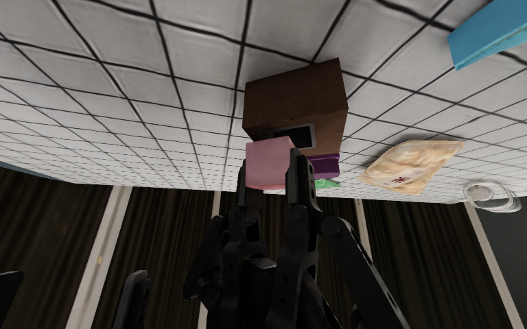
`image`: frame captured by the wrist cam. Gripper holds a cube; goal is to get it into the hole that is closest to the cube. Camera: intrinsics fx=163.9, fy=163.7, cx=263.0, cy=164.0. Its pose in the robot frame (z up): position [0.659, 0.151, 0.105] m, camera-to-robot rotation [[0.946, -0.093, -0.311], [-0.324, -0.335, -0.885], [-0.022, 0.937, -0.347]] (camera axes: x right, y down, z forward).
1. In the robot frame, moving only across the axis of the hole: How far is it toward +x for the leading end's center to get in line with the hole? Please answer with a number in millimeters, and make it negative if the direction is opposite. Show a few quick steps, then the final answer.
Move to the right ≈ 12.7 mm, along [0.98, -0.22, 0.00]
Move further from the camera ≈ -1.0 mm, along [-0.22, -0.98, 0.00]
x: 12.7 × 0.98 + -1.0 × -0.22 = 12.7 mm
Answer: 12.7

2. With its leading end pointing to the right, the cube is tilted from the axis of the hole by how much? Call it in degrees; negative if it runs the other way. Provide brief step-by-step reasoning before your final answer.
Leading end at [273, 146]
30 mm back along its center line: [274, 184]
If it were straight, that would be at [272, 183]
The difference has a component of 1.3 px to the right
At about 1.35 px/mm, that's 1.3 / 1.35 = 1.0 mm
Its rear end leans asin(1.0 / 30) = 2° that way, so its leading end points to the left
Answer: -2

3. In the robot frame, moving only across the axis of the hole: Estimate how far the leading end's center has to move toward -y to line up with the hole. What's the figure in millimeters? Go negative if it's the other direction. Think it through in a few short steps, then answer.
Move to the right ≈ 12.7 mm, along [0.98, -0.22, 0.00]
Move further from the camera ≈ -1.0 mm, along [-0.22, -0.98, 0.00]
y: 12.7 × -0.22 + -1.0 × -0.98 = -1.8 mm
Answer: 1.8

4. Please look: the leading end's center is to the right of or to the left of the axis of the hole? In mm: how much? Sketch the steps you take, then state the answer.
Leading end at [273, 146], hole at [289, 140]
Gap along the axis ≈ 4.3 mm
Pushed straight in, it lands at [273, 141]
Its miss has a component of 16.0 px to the left
Scale that way ≈ 1.26 px/mm
Offset = 16.0 / 1.26 = 12.7 mm
Answer: 12.7 mm left

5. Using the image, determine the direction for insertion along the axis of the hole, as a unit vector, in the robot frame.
[0.00, 0.00, -1.00]

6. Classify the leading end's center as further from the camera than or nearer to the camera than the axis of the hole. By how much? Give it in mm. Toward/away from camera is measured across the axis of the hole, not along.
1.0 mm further

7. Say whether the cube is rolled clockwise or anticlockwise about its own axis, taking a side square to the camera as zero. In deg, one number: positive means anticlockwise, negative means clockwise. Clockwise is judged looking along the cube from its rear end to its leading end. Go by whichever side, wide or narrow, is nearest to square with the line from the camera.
18

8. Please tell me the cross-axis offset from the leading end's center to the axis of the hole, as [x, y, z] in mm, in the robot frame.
[12.6, -1.8, 0.0]

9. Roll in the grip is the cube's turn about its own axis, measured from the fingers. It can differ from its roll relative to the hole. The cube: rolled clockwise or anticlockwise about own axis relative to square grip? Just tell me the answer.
Clockwise

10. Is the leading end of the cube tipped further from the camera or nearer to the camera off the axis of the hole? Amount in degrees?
6° nearer

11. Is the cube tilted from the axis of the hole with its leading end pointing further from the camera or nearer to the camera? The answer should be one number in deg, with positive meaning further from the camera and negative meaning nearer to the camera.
-6
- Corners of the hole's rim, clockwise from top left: [261, 133], [309, 125], [312, 146], [273, 151]
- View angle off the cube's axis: 69°
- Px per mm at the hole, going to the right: 1.3
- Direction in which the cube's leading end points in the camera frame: [-0.02, -0.97, 0.26]
